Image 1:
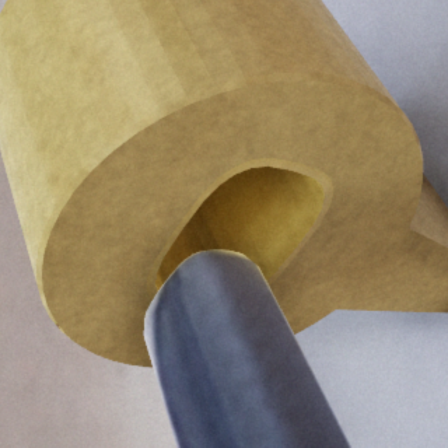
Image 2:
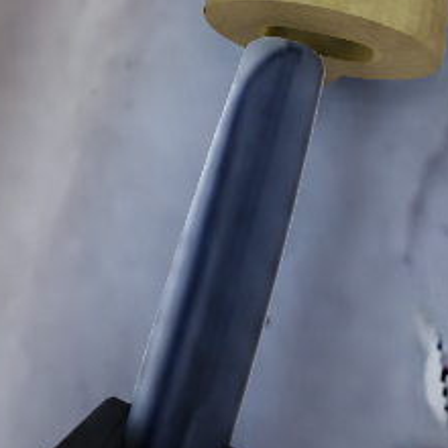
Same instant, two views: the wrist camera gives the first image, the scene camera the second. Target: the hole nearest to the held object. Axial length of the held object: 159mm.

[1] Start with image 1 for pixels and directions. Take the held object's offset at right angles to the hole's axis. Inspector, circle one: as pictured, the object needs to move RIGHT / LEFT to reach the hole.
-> Right
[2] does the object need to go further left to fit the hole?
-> no
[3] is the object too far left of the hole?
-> yes
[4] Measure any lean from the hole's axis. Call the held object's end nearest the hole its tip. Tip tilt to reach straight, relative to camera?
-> 4° away from the camera.
